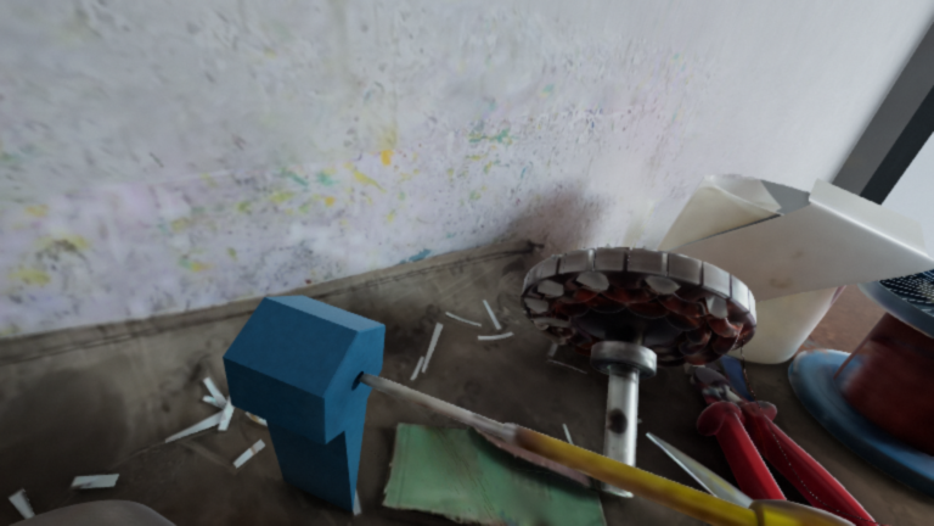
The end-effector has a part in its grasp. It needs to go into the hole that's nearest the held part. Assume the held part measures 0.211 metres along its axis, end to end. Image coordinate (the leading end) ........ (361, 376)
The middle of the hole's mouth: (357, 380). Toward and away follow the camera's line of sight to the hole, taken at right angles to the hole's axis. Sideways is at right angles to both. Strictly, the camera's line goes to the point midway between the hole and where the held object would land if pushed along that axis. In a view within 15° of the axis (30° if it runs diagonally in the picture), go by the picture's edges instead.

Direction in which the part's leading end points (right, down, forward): [-0.93, -0.25, 0.28]
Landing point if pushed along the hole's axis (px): (353, 373)
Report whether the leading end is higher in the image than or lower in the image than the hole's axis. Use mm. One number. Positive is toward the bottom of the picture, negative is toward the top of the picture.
-2
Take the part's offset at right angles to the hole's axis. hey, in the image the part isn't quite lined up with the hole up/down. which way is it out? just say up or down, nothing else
up
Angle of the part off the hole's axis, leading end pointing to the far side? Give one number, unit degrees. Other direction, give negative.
5.5
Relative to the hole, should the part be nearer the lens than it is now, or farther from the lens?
Farther
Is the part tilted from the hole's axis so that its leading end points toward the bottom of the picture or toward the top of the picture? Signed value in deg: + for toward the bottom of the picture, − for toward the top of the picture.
0.3
